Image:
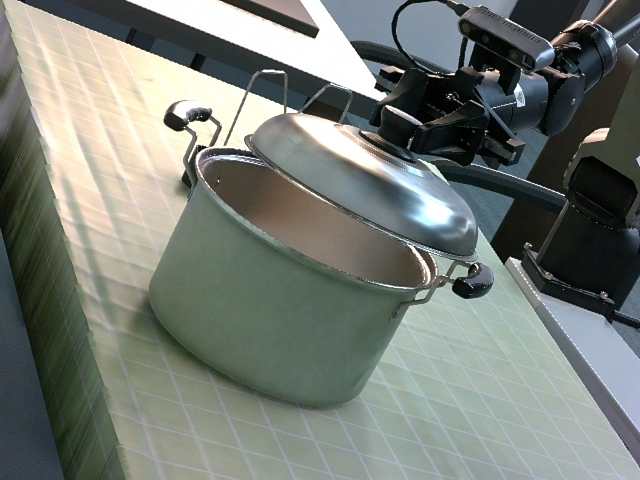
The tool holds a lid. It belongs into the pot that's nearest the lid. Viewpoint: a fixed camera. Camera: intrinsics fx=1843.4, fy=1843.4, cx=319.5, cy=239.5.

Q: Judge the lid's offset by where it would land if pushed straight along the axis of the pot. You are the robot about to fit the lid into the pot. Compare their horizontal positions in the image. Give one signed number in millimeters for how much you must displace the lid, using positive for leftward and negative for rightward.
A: +25 mm

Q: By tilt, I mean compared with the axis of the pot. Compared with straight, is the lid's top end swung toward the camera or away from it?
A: The top end is swung away from the camera.

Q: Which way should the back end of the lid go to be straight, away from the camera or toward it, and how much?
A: Toward the camera, 6.8 degrees.

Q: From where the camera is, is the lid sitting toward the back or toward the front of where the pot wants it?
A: front
